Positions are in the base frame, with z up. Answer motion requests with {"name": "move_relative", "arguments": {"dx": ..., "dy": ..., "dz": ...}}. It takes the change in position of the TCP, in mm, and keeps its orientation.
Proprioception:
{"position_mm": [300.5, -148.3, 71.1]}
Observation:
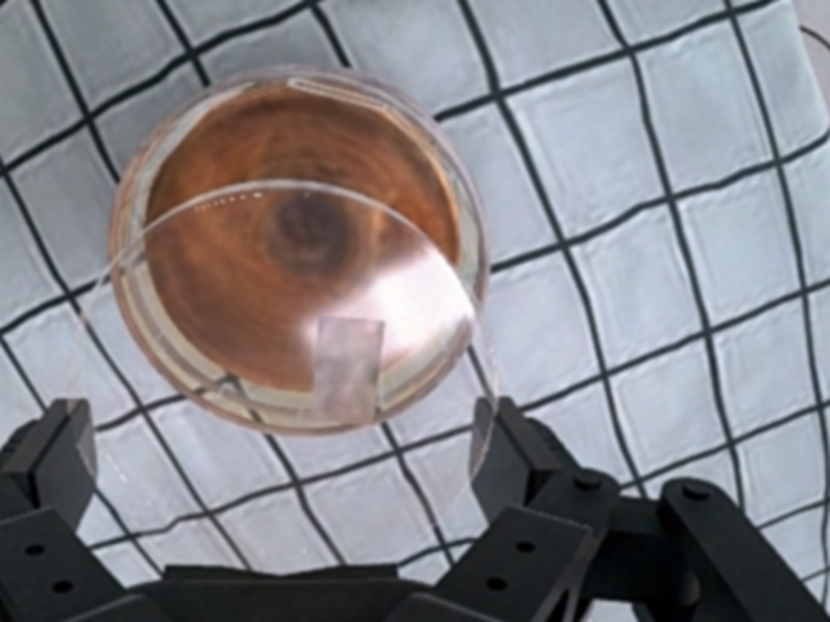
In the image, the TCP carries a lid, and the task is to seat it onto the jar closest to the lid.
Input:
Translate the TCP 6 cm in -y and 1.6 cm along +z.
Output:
{"name": "move_relative", "arguments": {"dx": 0.0, "dy": -60.0, "dz": 16.0}}
